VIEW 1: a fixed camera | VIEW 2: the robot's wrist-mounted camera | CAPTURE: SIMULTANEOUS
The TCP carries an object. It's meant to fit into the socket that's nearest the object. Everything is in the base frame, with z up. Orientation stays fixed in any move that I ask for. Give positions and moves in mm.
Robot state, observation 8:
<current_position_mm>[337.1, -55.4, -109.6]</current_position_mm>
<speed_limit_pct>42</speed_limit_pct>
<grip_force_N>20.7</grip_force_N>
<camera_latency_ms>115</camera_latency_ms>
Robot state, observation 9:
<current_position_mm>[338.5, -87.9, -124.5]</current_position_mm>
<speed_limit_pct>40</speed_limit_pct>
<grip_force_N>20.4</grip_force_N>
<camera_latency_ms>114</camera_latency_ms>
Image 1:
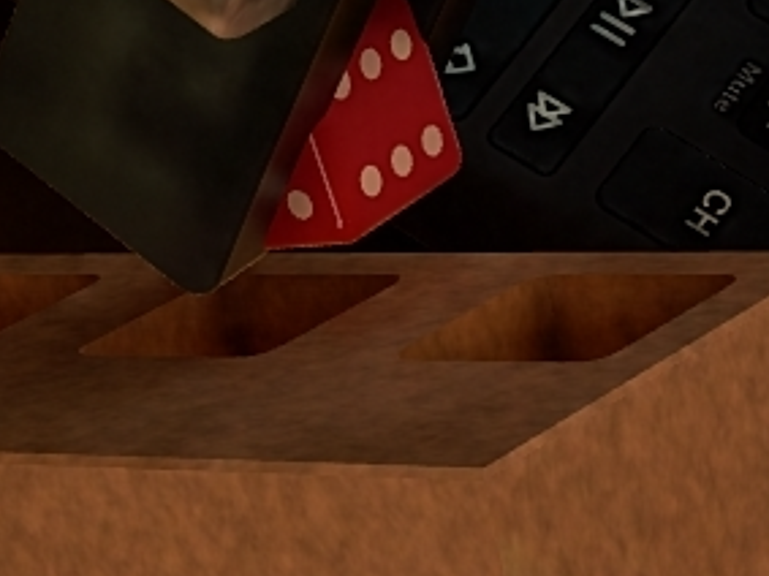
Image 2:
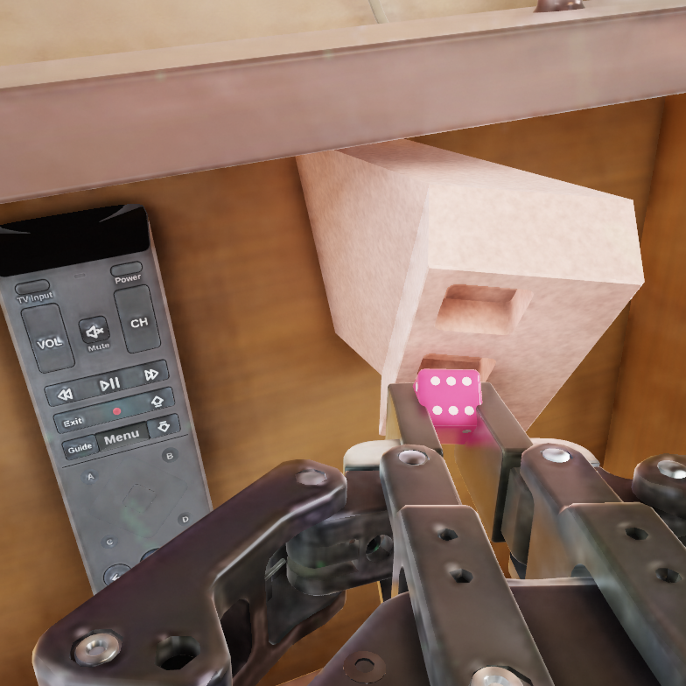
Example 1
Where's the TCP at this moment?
[338.5, -87.9, -124.5]
